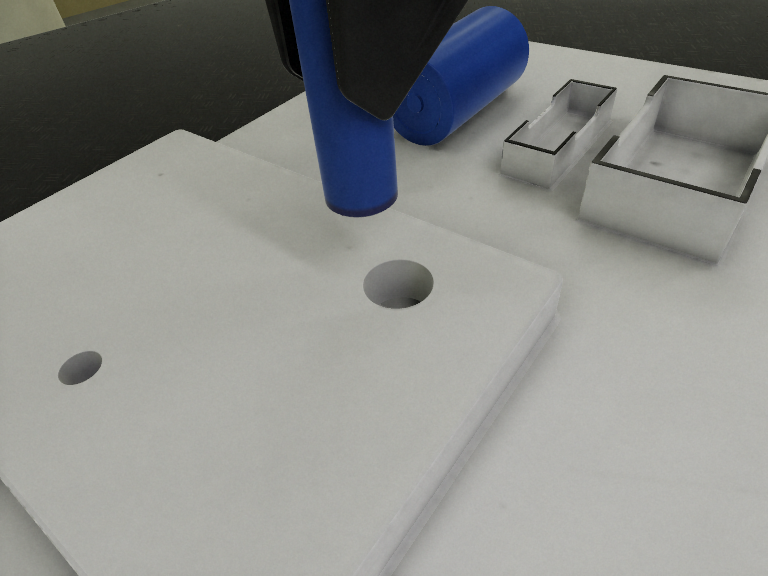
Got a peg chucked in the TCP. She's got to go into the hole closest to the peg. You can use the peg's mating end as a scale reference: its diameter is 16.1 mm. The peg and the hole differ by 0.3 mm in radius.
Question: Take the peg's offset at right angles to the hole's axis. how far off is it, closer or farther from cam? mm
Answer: farther, 5.3 mm

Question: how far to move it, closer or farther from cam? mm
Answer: closer, 5.3 mm

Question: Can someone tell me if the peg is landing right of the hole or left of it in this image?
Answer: It's landing left of it.

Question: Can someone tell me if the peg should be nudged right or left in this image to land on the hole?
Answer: It should be nudged right.
